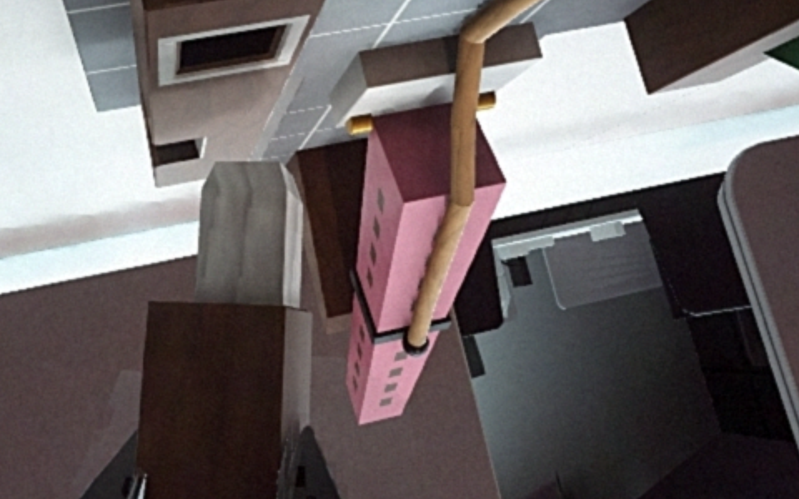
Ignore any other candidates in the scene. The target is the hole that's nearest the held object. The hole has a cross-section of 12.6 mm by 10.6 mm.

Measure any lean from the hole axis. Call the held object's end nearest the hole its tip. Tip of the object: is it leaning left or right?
Right.
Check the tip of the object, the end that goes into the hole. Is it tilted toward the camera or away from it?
Away from it
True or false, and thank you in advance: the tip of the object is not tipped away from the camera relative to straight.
False
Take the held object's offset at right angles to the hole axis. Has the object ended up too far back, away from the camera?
Yes
